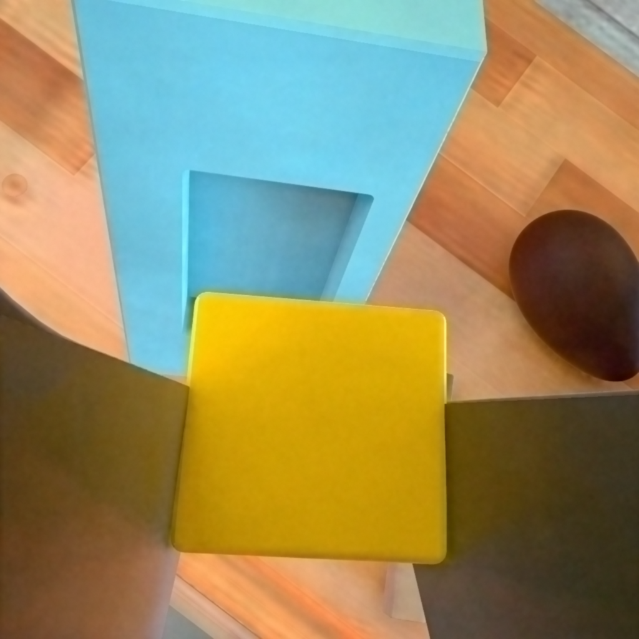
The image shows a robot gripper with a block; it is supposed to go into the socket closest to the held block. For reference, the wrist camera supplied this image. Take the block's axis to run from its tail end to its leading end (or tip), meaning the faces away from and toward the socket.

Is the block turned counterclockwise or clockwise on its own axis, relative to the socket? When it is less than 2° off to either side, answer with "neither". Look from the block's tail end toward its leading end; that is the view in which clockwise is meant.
counterclockwise
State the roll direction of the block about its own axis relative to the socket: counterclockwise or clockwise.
counterclockwise
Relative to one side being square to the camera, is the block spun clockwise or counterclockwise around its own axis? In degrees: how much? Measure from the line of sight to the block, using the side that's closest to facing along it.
4° clockwise
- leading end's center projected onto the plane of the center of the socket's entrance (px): [309, 207]
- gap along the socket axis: 28.0 mm
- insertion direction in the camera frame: [0.04, -0.89, 0.45]
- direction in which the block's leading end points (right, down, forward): [0.05, -0.96, 0.29]
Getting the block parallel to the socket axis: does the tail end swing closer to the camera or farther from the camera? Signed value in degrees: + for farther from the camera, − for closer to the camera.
-10
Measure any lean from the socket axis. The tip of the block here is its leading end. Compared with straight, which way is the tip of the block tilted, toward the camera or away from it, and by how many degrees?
Toward the camera, 10°
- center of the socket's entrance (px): [261, 277]
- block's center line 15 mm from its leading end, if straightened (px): [295, 455]
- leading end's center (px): [300, 359]
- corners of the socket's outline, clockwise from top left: [182, 168], [375, 195], [314, 349], [181, 335]
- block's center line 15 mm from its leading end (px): [294, 458]
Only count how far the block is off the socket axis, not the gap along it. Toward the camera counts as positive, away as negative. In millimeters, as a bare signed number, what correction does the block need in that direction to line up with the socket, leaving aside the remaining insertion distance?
-24.8
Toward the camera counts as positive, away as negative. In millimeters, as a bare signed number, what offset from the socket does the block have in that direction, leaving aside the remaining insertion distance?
24.8
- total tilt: 10°
